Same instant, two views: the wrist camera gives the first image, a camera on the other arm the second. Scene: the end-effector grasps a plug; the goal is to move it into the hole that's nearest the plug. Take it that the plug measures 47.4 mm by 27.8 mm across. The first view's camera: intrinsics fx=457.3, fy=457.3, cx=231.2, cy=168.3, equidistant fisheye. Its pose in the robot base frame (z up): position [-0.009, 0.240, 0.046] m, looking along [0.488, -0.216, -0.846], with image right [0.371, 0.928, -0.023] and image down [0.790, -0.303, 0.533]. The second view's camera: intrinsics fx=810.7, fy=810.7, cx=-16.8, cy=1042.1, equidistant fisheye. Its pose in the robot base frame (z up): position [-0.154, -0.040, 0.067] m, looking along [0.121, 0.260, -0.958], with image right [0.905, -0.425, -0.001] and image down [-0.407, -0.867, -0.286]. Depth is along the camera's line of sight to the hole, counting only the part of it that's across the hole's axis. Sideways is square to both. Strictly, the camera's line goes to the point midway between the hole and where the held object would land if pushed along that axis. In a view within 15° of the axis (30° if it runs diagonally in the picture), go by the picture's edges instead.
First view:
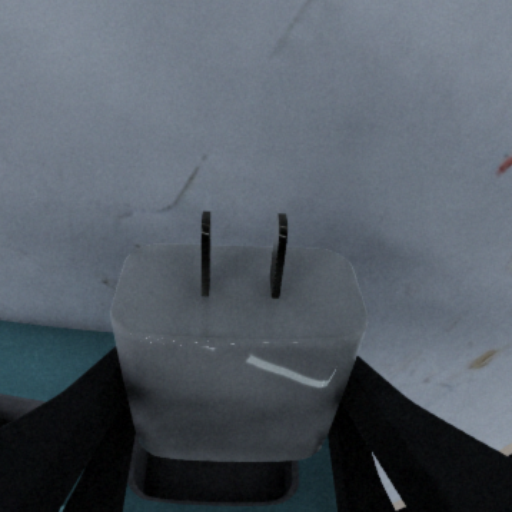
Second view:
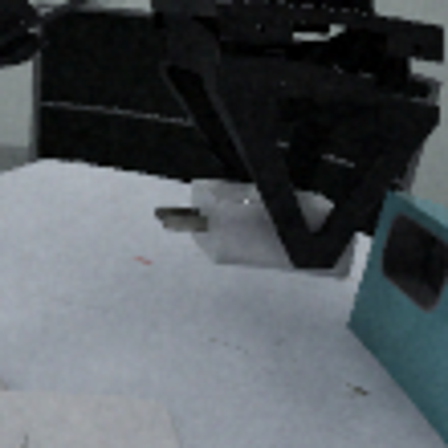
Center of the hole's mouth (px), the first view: [213, 459]
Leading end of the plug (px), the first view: [231, 419]
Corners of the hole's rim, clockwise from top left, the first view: [141, 416], [288, 420], [293, 501], [130, 496]
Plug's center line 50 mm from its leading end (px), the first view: [240, 281]
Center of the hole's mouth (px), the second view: [413, 260]
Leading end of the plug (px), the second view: [334, 236]
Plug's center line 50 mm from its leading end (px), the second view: [199, 219]
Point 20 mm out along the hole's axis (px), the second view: [366, 247]
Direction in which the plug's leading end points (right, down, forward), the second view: [1.00, -0.05, -0.07]
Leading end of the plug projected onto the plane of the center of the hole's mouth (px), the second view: [407, 255]
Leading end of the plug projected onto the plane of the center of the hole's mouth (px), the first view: [230, 460]

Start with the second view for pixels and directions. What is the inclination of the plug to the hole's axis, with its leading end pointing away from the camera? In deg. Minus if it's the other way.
-3

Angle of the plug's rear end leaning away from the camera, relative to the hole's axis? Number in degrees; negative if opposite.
3

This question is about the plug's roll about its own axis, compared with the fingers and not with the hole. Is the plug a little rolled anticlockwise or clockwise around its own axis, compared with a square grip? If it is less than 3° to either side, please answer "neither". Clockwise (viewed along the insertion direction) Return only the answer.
neither

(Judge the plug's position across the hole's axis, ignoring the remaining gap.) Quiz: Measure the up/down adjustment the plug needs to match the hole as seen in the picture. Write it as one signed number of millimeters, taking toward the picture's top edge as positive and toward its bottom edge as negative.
-1.2 mm

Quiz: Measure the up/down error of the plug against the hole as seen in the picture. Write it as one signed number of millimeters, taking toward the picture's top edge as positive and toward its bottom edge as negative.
+1.2 mm

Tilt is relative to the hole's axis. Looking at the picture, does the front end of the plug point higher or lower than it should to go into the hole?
higher

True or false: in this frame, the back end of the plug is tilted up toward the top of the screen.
False

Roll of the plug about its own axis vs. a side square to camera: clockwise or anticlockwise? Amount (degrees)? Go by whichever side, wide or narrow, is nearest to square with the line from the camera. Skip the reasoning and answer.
Clockwise, 14°

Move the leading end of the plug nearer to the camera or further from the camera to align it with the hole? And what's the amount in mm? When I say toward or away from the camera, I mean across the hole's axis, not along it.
Nearer, 5.3 mm

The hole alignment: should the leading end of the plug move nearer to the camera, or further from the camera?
Nearer

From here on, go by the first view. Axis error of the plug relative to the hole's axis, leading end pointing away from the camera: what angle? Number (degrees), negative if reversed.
-4

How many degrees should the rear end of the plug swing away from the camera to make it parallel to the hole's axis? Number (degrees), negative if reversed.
-4
